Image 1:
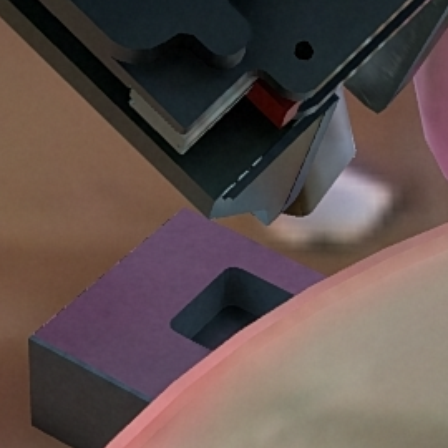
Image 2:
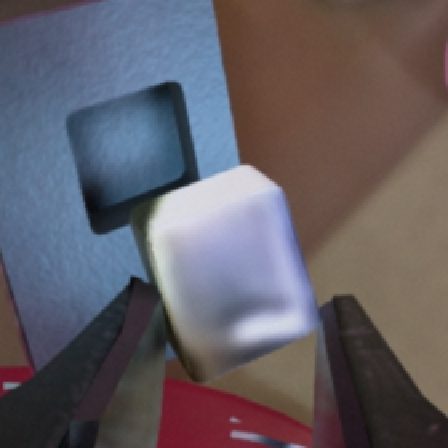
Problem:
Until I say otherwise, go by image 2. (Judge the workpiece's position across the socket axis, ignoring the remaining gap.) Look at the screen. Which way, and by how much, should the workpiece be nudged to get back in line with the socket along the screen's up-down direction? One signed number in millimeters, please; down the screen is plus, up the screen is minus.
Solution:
-2.5 mm
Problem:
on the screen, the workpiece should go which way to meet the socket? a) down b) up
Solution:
b
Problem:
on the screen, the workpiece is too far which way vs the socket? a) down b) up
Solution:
a
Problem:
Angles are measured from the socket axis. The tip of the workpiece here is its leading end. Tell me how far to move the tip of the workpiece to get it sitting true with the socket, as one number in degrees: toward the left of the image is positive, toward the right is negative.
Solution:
5.7°
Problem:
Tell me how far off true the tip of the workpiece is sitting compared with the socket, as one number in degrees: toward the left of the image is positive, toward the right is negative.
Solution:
-5.7°
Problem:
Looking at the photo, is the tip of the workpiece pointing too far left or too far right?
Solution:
It's pointing too far right.
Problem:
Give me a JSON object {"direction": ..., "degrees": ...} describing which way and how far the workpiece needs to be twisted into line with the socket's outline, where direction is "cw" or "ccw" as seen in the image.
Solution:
{"direction": "cw", "degrees": 3.5}
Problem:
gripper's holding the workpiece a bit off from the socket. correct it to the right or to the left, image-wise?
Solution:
to the left
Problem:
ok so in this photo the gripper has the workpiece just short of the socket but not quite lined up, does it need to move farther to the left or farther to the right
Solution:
farther to the left
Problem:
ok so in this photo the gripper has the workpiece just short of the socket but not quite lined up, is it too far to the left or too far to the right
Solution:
too far to the right
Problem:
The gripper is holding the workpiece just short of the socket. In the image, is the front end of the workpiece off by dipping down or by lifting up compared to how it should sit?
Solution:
down
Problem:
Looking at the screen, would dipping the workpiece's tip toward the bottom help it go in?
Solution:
No
